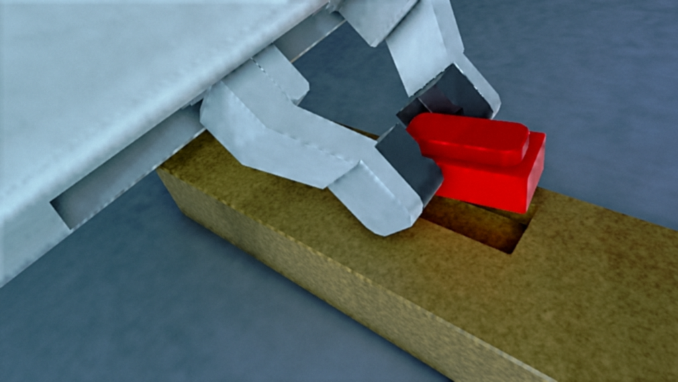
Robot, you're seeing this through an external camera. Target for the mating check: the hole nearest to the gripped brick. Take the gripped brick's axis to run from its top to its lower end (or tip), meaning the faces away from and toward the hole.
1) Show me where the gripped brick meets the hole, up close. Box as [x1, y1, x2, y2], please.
[340, 60, 590, 310]
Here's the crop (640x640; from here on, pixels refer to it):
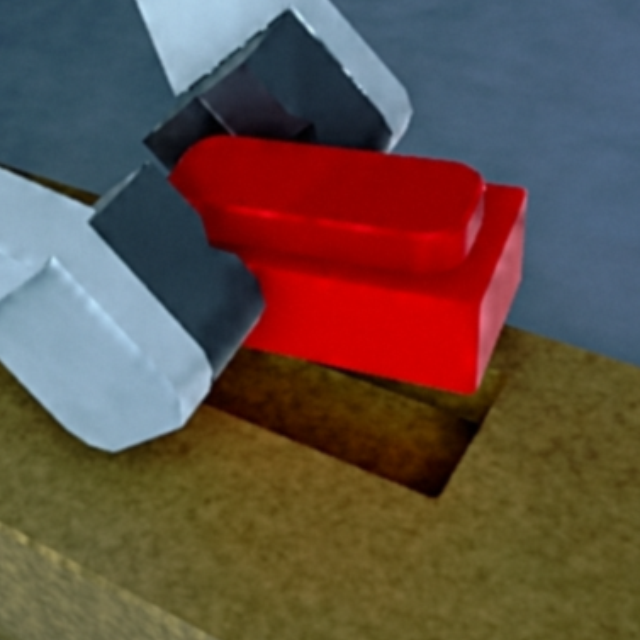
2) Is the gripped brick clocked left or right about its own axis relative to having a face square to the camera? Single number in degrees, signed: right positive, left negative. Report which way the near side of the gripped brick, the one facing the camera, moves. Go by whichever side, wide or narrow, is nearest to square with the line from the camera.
-22
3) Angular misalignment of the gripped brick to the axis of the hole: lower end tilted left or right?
right
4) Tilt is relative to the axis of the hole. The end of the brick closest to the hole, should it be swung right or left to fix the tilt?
It should be swung left.
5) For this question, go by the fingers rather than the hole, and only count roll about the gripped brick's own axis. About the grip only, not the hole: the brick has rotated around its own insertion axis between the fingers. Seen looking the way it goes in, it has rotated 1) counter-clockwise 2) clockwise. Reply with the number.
1
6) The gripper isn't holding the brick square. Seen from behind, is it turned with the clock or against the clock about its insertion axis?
It's turned against the clock.
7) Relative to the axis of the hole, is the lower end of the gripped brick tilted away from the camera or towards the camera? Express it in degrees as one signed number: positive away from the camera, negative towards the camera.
-1
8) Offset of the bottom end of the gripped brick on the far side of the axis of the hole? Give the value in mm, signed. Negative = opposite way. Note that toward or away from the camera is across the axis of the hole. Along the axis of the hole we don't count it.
0
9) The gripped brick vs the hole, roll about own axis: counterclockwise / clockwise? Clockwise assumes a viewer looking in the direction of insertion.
counterclockwise
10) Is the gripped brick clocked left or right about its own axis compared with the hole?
right
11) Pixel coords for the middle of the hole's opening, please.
(312, 374)
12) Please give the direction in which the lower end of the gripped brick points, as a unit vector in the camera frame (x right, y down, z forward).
[0.24, 0.72, 0.65]
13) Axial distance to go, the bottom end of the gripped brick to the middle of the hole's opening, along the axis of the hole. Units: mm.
11 mm
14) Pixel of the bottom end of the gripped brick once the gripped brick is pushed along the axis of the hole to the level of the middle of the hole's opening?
(320, 378)
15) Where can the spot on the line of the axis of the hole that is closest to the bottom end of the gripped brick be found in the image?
(315, 296)
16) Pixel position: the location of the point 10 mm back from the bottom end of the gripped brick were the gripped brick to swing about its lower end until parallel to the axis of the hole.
(326, 218)
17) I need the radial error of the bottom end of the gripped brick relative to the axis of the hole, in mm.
1
